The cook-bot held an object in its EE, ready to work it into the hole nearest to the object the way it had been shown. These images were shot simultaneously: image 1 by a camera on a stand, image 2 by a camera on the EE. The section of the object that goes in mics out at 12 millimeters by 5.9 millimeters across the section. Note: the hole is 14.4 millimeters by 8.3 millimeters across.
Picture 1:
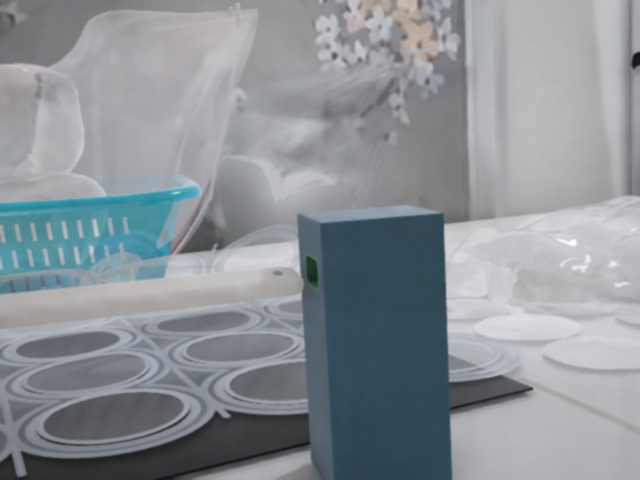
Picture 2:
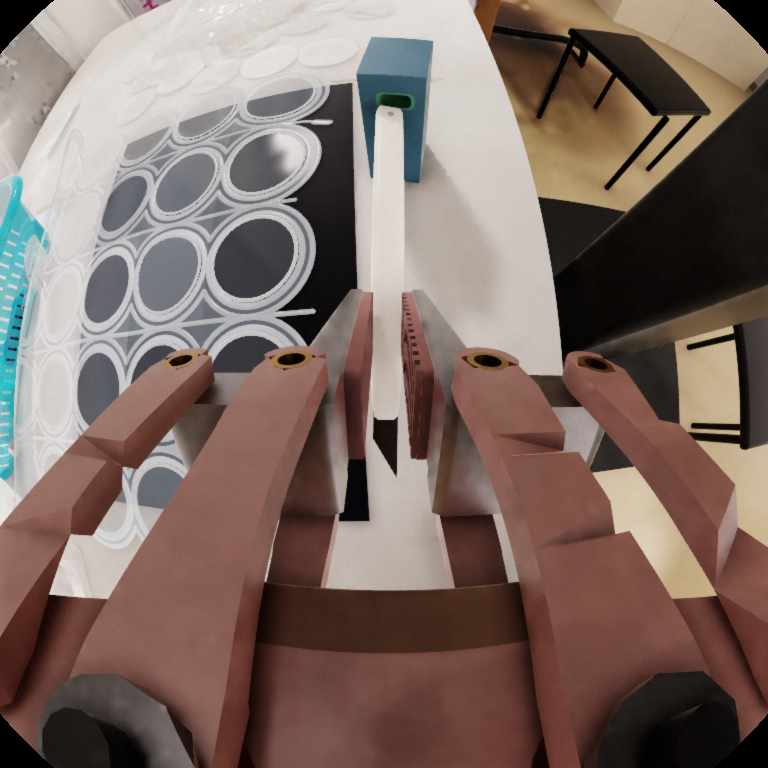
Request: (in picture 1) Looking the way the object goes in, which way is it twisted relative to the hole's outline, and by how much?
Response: Clockwise, 15°
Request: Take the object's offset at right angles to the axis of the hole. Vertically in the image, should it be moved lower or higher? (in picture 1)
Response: Higher
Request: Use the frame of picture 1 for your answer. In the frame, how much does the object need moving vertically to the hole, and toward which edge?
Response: 2 mm, toward the top edge
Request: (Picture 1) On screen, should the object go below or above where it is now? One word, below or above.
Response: above
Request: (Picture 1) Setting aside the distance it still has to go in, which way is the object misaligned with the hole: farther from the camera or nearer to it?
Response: Farther
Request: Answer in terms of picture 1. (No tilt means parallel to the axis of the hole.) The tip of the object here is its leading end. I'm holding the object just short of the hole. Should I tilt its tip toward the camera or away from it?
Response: Toward the camera.
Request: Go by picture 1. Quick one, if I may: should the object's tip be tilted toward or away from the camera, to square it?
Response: Toward
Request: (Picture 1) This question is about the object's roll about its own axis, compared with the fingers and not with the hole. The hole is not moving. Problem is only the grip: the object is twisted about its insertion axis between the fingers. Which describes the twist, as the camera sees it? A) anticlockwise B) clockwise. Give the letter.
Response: B
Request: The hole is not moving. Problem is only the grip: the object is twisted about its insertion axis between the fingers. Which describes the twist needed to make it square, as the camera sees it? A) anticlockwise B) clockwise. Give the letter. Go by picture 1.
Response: A
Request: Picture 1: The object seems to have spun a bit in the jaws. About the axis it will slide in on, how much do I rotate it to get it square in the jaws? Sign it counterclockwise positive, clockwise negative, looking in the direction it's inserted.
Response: 13°
